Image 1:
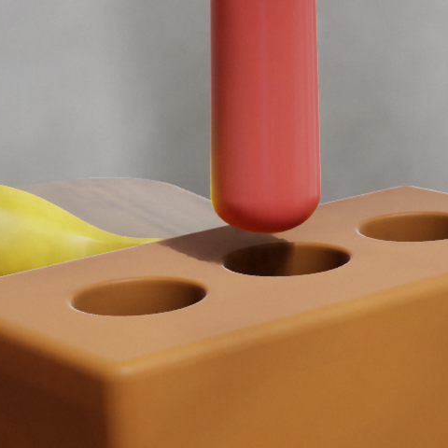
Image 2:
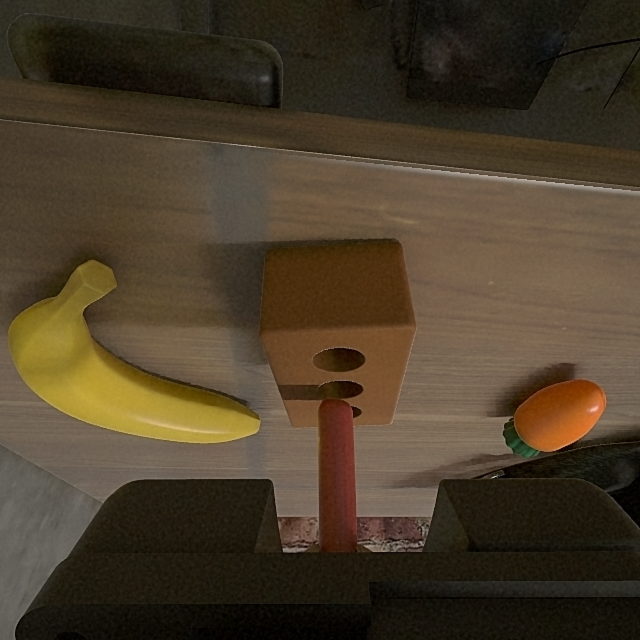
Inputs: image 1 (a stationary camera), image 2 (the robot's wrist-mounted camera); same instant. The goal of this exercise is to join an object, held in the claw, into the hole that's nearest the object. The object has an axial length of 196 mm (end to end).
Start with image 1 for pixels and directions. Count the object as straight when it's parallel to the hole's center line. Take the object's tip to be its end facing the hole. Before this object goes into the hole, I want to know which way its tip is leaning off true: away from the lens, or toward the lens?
Toward the lens
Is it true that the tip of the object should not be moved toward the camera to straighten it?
Yes
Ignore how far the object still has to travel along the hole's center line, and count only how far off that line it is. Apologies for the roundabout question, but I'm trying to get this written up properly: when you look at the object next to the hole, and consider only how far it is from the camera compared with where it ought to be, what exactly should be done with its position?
Move it closer to the camera
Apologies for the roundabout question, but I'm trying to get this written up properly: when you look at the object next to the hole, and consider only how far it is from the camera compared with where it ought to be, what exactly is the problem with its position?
It's too far from the camera
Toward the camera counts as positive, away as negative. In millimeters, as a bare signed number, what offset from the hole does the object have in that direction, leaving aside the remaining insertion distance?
-0.9
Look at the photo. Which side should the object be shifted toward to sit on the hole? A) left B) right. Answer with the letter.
B
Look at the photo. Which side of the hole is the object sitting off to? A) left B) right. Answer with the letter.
A
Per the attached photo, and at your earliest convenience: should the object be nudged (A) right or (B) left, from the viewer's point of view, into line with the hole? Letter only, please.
A
